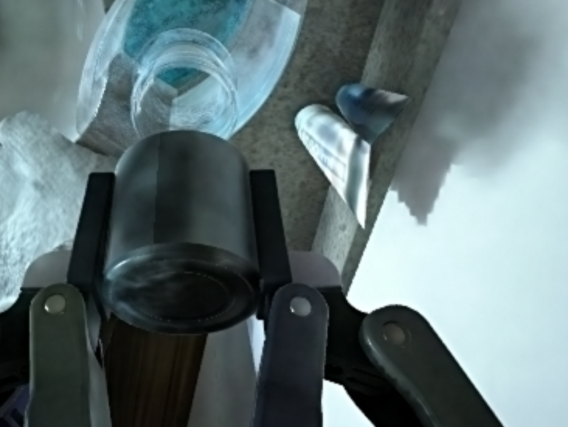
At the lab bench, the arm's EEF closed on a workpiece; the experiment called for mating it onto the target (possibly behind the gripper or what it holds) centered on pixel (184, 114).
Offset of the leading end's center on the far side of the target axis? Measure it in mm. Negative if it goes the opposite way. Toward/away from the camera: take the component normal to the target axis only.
17

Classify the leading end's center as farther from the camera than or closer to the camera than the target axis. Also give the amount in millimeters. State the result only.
Farther, 17 mm

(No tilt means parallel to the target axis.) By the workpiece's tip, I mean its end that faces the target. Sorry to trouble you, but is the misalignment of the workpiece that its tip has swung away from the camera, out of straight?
No

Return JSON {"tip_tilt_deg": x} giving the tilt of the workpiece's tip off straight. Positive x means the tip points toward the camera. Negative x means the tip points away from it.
{"tip_tilt_deg": 19}

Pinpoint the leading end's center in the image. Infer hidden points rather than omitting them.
(183, 180)

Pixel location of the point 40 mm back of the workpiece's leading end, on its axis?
(181, 293)

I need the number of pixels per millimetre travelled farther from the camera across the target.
2.9

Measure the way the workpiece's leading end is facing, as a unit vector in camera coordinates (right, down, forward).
[0.01, -0.70, 0.71]

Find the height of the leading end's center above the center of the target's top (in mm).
14 mm

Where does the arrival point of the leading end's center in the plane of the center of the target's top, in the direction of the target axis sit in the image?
(183, 162)

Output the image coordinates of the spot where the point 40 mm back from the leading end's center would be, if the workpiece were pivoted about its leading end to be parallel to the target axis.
(182, 256)
